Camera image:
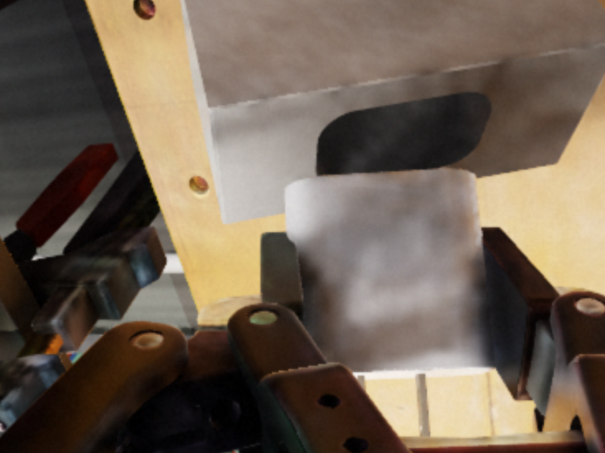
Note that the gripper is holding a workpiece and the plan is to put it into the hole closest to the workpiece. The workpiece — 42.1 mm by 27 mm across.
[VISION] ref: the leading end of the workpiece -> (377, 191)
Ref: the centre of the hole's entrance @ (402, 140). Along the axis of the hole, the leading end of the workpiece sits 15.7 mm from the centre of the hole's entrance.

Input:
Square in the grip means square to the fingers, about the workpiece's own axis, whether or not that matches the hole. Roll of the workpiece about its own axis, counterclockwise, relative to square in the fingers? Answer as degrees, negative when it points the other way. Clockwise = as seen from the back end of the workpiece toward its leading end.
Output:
6
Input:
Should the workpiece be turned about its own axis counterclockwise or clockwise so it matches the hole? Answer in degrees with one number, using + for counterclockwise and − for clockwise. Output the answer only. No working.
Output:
-6
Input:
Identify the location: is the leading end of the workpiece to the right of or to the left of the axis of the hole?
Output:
left
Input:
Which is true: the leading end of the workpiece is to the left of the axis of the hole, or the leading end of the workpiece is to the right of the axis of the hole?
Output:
left
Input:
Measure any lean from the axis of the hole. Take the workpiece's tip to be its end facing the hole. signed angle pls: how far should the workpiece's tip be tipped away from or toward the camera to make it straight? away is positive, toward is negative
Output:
+14°
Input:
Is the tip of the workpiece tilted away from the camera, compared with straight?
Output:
No
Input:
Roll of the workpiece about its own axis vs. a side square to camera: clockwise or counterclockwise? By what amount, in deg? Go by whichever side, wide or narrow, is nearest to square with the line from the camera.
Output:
clockwise, 4°
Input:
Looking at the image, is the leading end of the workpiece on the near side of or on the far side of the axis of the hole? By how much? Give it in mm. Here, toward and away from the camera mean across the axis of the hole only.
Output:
near side, 7.1 mm
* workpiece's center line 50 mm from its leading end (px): (393, 415)
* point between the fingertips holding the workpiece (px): (376, 265)
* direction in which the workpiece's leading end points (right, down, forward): [-0.03, -0.97, 0.22]
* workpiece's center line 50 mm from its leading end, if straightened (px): (450, 397)
